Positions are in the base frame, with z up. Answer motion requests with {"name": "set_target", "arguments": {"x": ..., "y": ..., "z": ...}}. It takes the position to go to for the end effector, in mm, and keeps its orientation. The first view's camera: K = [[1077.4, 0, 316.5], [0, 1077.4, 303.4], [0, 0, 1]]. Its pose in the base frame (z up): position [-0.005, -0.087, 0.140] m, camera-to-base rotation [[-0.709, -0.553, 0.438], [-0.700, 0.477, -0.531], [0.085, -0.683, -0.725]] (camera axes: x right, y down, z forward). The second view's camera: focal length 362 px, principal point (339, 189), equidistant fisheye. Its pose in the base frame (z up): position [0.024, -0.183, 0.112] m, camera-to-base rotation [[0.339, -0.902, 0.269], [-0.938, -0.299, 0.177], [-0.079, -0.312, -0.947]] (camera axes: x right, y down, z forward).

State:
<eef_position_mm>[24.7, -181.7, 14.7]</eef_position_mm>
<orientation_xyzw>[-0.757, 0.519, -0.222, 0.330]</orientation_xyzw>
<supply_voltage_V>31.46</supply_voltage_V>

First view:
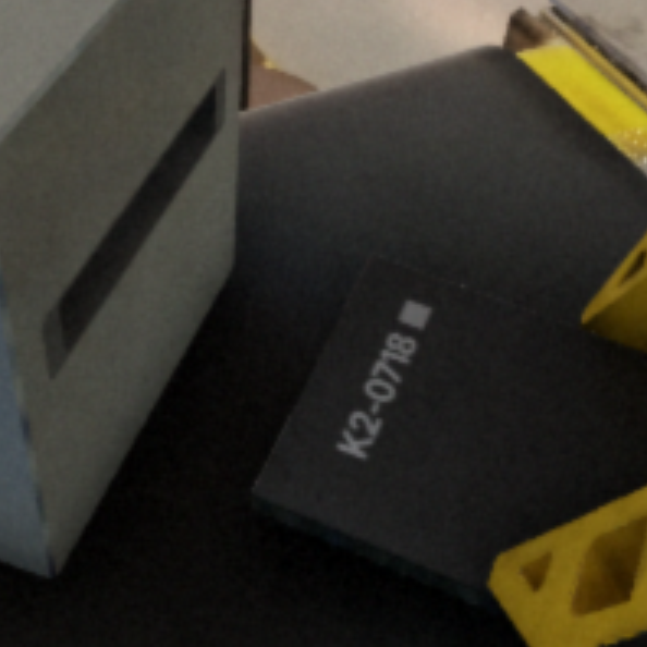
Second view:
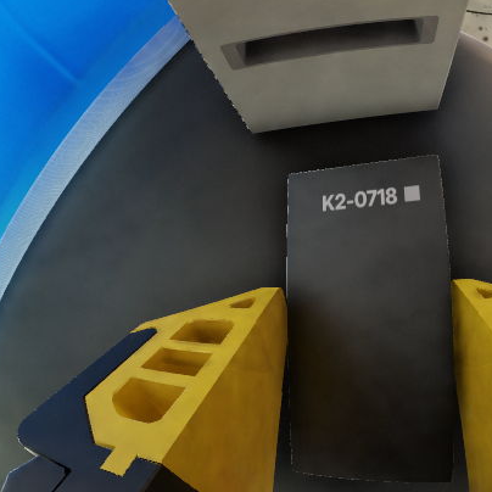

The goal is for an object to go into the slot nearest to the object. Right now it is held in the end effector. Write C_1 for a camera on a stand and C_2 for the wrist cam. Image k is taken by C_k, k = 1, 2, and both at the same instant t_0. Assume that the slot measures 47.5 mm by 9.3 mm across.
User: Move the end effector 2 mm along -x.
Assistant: {"name": "set_target", "arguments": {"x": 22.7, "y": -181.7, "z": 14.7}}

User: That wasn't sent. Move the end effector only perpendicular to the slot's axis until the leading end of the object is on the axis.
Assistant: {"name": "set_target", "arguments": {"x": 23.0, "y": -178.1, "z": 42.4}}
